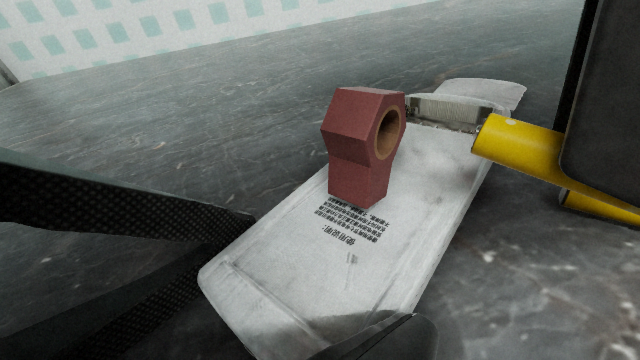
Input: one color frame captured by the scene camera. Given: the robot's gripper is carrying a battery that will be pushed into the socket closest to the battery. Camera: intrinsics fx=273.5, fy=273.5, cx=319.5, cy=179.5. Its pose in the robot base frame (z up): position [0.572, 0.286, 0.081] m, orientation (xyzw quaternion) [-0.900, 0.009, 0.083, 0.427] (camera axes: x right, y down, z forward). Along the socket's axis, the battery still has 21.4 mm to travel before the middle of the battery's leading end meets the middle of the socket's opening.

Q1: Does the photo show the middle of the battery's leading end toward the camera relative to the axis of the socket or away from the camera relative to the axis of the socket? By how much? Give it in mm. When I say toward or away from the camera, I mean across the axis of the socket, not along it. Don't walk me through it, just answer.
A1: 0 mm
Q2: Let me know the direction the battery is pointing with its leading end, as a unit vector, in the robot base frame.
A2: [-0.79, 0.60, 0.15]
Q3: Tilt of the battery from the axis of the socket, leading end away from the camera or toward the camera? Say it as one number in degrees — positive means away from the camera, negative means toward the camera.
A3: -4
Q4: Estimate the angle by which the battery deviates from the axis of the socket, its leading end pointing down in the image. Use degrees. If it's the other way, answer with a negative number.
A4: -8
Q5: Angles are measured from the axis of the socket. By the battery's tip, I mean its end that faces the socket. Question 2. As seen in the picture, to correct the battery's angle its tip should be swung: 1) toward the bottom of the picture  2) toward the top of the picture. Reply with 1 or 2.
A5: 1
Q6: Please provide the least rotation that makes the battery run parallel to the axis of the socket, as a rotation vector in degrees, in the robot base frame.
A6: [-5, -7, 1]
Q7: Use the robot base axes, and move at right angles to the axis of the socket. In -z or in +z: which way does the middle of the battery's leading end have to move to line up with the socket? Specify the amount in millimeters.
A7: 4 mm -z
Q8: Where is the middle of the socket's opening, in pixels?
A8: (388, 133)
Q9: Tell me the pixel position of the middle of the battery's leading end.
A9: (475, 131)
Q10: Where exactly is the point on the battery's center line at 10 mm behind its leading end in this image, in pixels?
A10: (522, 147)
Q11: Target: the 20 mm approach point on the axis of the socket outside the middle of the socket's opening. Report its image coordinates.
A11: (462, 149)
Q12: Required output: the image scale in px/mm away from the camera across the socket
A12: 1.5
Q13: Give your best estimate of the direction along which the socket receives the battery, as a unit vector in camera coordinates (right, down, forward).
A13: [-0.77, -0.30, 0.57]
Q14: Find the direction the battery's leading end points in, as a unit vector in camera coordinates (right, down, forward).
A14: [-0.77, -0.43, 0.48]
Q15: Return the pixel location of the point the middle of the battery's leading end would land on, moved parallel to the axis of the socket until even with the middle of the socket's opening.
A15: (392, 116)
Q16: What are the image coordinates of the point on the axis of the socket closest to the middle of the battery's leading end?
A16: (468, 151)
